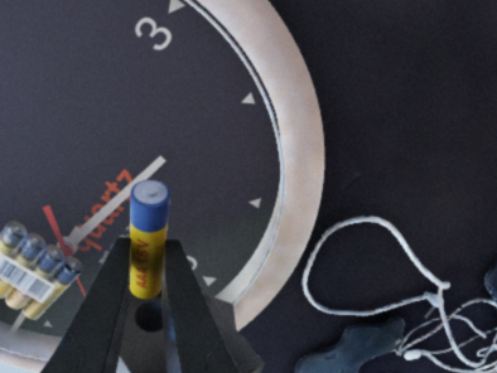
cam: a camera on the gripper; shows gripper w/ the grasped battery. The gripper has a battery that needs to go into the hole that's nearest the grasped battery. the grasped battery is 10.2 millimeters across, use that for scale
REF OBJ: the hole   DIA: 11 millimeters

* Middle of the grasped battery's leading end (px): [145, 286]
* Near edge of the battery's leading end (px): [146, 300]
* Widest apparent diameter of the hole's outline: 35 px
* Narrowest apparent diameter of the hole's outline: 30 px
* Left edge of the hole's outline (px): [134, 317]
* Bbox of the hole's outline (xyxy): [134, 301, 169, 332]
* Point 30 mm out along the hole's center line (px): [148, 266]
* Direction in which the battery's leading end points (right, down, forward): [-0.02, 0.79, 0.61]
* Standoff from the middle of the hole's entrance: 2.7 mm
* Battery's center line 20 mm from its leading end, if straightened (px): [142, 252]
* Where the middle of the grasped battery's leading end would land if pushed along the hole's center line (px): [145, 290]
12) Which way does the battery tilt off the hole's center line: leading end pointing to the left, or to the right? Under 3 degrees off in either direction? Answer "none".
Left
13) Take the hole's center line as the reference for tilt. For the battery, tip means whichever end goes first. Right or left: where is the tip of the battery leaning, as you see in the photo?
left
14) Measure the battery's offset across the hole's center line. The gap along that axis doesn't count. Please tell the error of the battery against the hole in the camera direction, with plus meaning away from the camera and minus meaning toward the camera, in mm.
+9.7 mm
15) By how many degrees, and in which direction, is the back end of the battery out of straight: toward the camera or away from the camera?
4°, away from the camera
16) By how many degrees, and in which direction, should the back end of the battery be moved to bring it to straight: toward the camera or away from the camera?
4°, toward the camera
